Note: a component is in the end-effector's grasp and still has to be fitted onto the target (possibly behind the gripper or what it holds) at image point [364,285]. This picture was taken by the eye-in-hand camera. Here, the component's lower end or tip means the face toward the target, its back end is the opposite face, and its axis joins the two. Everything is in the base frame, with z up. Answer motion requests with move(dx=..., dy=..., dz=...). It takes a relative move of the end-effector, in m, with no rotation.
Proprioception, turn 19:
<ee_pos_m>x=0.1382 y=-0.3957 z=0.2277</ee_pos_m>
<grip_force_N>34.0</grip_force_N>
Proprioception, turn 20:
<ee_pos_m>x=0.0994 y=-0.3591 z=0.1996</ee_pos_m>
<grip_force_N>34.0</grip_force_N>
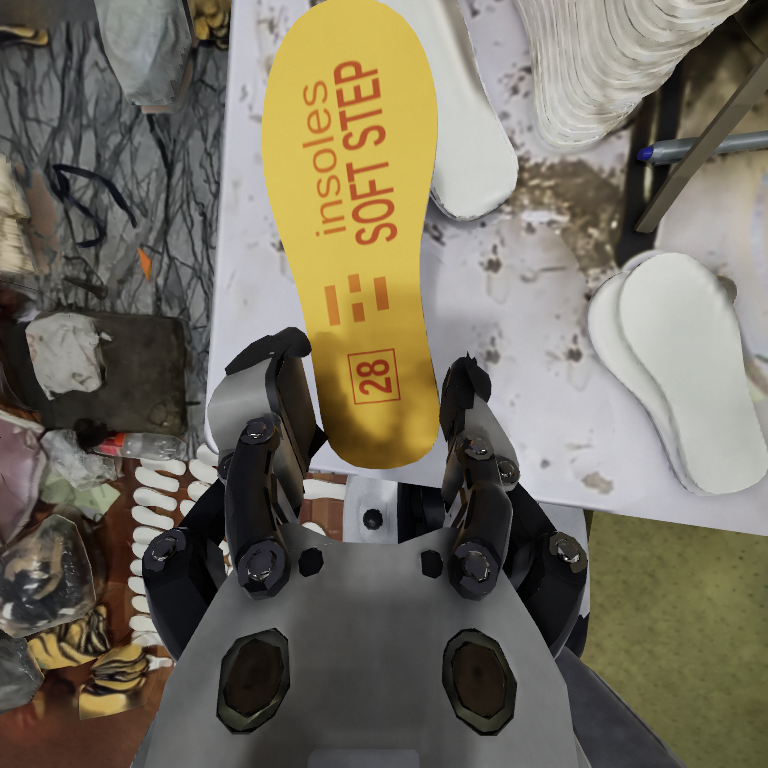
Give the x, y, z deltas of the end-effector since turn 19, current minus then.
x=-0.0388 y=0.0366 z=-0.0281
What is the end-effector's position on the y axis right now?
-0.3591
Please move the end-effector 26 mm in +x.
move(dx=0.0260, dy=0.0000, dz=0.0000)
